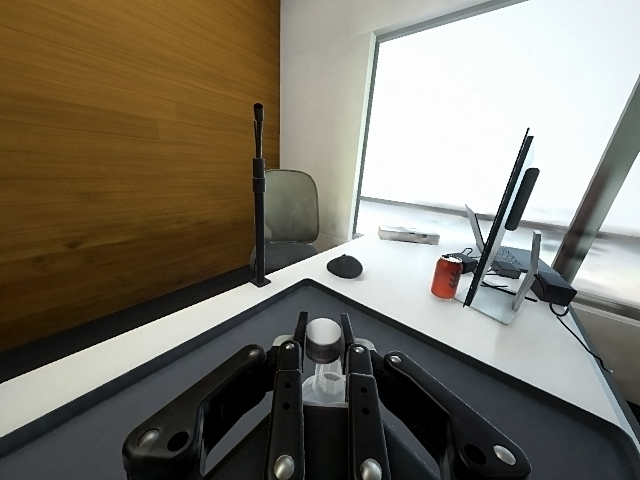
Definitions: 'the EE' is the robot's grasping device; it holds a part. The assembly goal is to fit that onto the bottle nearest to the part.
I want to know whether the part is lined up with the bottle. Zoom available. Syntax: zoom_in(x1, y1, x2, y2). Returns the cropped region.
zoom_in(250, 310, 360, 420)
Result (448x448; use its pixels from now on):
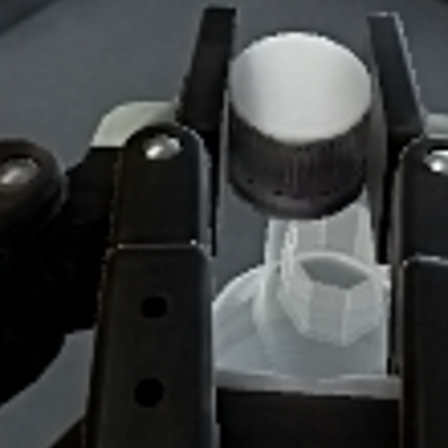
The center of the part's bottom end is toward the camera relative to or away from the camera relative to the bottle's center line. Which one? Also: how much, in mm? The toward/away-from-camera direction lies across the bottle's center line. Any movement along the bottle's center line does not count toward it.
Toward, 7 mm
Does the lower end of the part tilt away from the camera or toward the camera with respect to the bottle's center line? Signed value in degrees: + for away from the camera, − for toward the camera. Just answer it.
1
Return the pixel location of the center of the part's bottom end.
(294, 155)
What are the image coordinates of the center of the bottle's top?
(337, 244)
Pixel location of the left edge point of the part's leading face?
(218, 144)
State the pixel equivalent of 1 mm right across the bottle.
5.2
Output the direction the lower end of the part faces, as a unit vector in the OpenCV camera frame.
[-0.05, 0.94, 0.34]
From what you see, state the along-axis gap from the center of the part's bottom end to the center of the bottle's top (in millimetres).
28 mm
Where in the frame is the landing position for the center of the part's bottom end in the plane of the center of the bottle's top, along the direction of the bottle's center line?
(284, 271)
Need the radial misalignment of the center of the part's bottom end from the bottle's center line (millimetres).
12 mm
